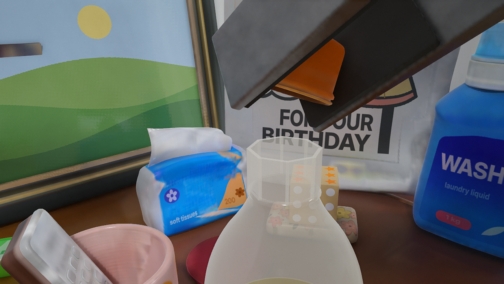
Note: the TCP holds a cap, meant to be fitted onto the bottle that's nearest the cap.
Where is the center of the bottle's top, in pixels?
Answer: [284, 147]

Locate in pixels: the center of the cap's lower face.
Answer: [284, 91]

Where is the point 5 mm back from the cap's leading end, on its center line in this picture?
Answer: [289, 78]

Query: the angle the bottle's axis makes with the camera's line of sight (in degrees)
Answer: 70°

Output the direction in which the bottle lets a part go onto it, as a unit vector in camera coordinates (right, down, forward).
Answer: [0.01, 0.94, 0.33]

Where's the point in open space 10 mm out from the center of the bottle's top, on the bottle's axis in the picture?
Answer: [285, 122]

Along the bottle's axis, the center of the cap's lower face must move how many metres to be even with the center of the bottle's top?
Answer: 0.0213 m

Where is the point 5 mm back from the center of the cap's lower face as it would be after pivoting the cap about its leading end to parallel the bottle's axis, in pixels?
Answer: [285, 77]

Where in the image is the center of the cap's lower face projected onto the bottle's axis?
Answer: [286, 91]

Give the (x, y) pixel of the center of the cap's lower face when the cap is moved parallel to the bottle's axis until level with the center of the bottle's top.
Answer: [283, 148]

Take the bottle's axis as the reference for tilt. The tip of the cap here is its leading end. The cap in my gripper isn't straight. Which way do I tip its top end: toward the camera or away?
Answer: Toward the camera.

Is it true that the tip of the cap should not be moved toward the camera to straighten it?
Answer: Yes

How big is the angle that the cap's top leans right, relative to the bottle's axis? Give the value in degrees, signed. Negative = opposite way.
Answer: 16

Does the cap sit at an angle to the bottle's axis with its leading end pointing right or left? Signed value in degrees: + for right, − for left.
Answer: -16
